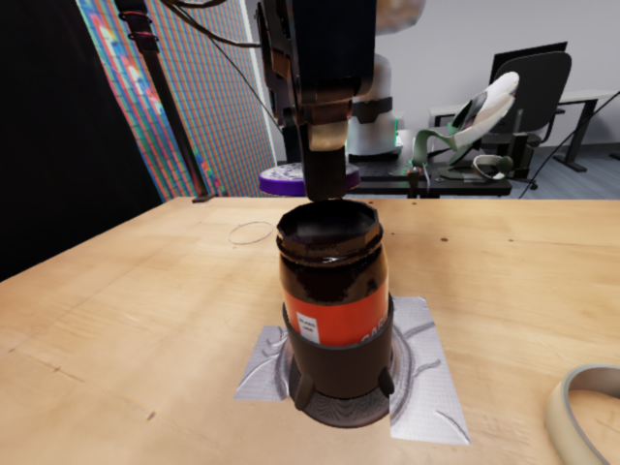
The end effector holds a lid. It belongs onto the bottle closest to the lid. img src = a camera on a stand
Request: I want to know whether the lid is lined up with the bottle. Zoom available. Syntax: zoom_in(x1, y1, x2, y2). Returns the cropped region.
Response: zoom_in(260, 110, 440, 290)
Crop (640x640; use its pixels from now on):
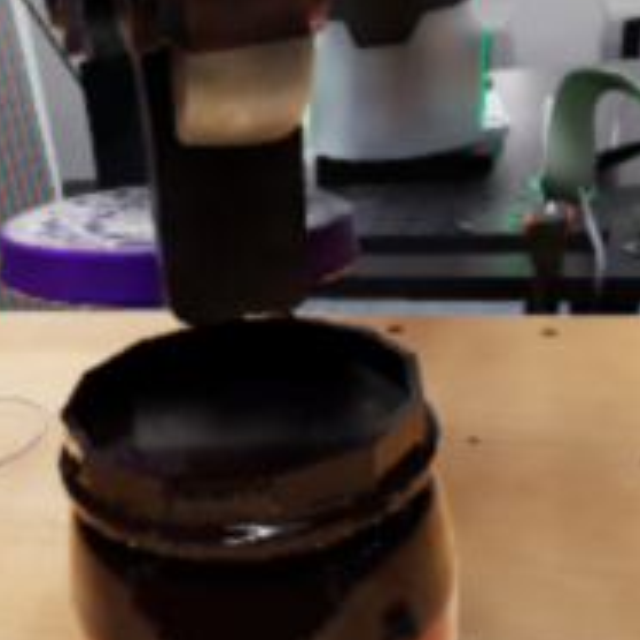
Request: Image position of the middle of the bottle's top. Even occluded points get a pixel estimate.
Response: (238, 383)
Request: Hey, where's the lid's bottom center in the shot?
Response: (177, 259)
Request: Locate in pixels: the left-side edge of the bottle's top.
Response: (60, 407)
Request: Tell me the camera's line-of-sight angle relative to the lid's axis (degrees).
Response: 78
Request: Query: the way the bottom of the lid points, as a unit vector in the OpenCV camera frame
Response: [0.06, 0.91, 0.40]
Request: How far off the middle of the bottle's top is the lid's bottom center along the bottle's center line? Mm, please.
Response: 14 mm
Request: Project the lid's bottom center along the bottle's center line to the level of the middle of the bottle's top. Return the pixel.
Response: (187, 327)
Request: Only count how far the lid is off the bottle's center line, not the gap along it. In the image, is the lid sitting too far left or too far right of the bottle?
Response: Left
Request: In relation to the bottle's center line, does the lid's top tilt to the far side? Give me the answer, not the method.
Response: Yes
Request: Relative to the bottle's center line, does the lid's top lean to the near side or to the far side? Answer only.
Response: Far side
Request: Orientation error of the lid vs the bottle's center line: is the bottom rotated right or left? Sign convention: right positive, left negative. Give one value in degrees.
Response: -4
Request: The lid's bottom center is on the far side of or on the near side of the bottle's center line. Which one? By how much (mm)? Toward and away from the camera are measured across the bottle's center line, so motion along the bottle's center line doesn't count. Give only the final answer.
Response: 28 mm to the far side
